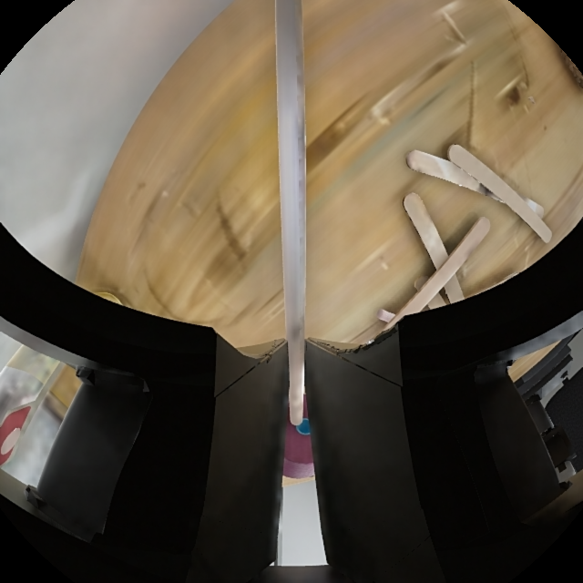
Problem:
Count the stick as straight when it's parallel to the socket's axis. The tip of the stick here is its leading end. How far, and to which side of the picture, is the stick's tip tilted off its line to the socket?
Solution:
7.9° to the right

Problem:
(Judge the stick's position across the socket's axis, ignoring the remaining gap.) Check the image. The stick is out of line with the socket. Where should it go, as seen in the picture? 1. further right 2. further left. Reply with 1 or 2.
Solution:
1
